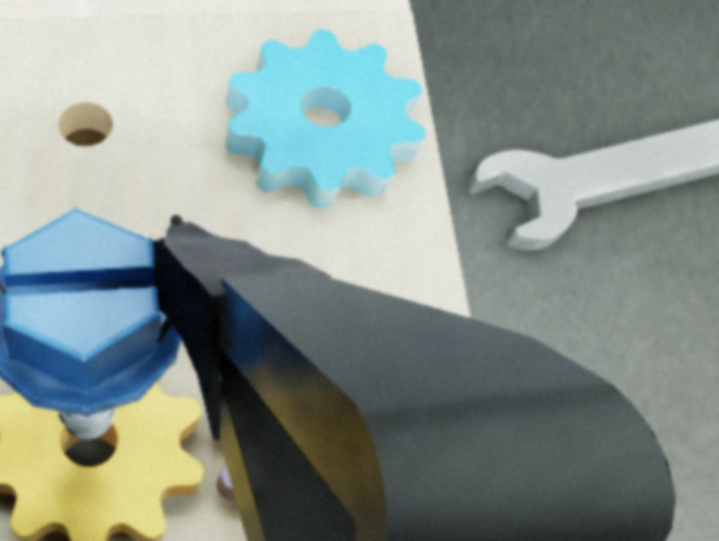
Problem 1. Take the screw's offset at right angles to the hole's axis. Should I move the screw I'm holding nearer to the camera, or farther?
I should move it farther.
